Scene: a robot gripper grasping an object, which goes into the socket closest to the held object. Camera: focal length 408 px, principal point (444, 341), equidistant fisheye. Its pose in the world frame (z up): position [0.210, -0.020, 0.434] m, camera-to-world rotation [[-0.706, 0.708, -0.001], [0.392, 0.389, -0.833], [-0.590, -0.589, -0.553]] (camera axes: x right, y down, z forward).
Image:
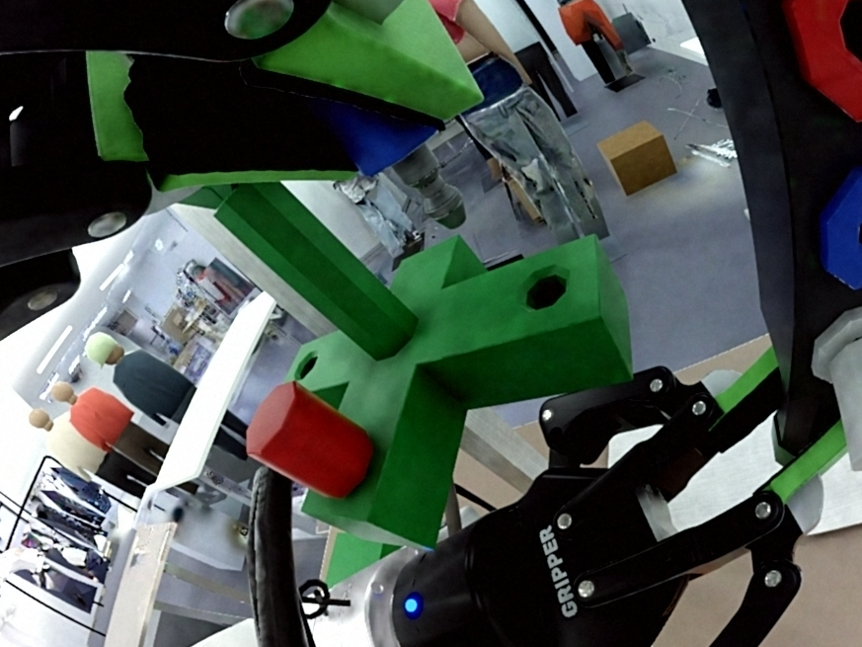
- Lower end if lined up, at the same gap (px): (487, 208)

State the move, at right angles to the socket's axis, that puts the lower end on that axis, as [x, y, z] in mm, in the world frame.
[-4.9, 3.9, 0.0]
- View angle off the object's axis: 68°

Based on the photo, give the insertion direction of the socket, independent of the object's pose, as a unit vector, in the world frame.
[0.00, 0.00, -1.00]
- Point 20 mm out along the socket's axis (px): (489, 211)
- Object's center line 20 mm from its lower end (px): (392, 134)

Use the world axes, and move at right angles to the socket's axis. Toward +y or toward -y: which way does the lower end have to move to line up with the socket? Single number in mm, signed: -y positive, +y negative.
-3.9
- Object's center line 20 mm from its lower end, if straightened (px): (387, 138)

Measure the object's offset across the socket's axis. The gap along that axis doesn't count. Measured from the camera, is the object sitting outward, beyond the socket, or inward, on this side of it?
Outward

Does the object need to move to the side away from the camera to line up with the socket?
No
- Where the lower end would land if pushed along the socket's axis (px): (515, 298)

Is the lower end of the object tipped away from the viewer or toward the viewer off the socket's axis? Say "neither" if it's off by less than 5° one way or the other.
neither

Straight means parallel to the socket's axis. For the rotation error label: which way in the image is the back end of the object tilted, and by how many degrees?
Right, 3°

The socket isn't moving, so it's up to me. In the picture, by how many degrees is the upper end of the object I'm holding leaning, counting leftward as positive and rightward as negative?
-3°
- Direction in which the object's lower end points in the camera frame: [0.54, 0.62, 0.56]

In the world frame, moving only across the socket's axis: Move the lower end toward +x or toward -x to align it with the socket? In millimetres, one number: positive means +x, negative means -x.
-4.9

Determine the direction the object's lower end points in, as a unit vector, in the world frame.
[0.06, -0.01, -1.00]

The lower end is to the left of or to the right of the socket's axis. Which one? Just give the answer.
Left
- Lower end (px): (458, 223)
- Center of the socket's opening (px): (542, 287)

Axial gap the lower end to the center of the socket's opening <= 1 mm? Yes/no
No
